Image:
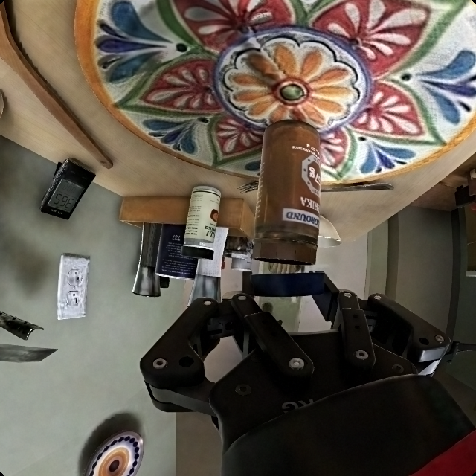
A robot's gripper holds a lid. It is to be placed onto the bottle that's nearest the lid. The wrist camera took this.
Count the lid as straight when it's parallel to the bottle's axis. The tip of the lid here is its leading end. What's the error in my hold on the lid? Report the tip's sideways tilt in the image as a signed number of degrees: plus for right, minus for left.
-7°
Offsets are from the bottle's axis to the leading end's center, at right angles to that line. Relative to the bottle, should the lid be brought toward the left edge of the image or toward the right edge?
It should be brought toward the left edge.
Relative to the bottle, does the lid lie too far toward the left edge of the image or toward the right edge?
It lies too far toward the right edge.
